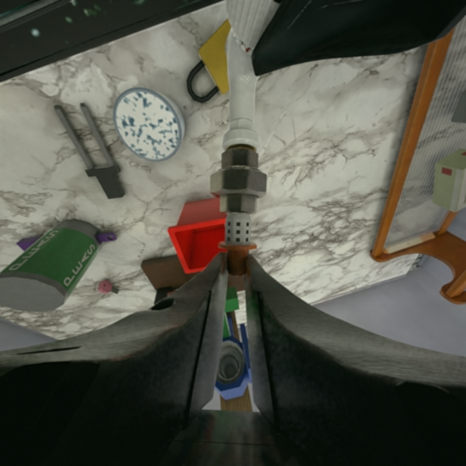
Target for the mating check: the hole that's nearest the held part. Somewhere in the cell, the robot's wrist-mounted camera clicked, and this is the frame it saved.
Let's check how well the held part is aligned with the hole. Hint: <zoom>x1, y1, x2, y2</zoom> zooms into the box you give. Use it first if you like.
<zoom>180, 200, 280, 300</zoom>
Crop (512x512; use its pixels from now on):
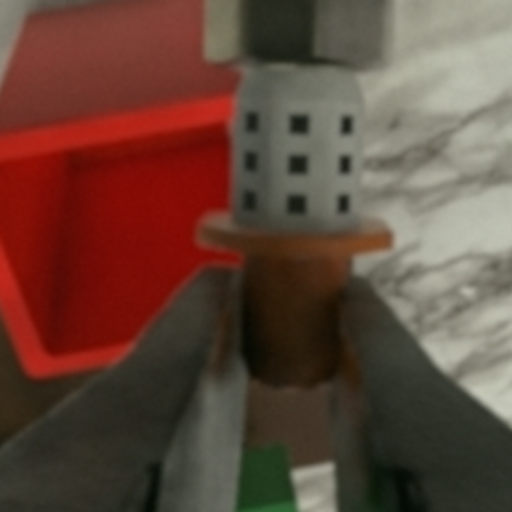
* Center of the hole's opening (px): (299, 69)
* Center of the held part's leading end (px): (300, 69)
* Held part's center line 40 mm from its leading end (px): (290, 363)
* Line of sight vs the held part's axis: 88 degrees
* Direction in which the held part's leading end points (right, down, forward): [0.03, -1.00, -0.09]
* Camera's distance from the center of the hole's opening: 12.6 cm
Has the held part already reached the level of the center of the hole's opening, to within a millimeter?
Yes
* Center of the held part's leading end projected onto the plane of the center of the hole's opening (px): (300, 65)
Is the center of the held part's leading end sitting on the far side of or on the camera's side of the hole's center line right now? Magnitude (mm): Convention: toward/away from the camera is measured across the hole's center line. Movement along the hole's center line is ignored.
Unclear from this view: probably between 22 mm to the camera's side and 1 mm to the far side. I'd look again from closer, or from another side.
